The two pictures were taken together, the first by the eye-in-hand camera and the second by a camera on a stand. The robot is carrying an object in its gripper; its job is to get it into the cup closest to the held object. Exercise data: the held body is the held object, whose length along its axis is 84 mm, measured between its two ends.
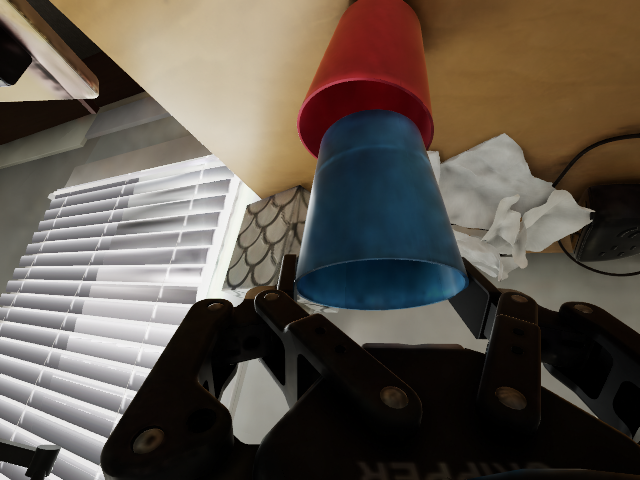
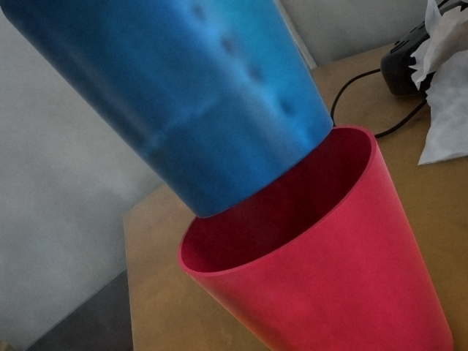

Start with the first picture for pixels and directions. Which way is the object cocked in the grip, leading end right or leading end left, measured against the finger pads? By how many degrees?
1.2° right

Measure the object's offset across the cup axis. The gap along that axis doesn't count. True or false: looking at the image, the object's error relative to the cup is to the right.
True

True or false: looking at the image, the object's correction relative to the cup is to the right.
False

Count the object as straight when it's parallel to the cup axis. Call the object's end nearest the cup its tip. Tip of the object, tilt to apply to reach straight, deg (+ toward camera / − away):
1.9°

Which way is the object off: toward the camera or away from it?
Away from the camera, 2.4 mm.

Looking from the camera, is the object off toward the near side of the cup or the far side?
Far side

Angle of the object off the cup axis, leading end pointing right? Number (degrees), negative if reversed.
-8.4
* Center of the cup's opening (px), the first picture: (362, 135)
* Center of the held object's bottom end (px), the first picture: (369, 148)
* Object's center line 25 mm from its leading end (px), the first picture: (371, 184)
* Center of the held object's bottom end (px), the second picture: (263, 169)
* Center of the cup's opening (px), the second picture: (267, 191)
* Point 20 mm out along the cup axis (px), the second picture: (235, 144)
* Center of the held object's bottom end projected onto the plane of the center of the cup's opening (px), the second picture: (272, 182)
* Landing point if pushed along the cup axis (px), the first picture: (371, 139)
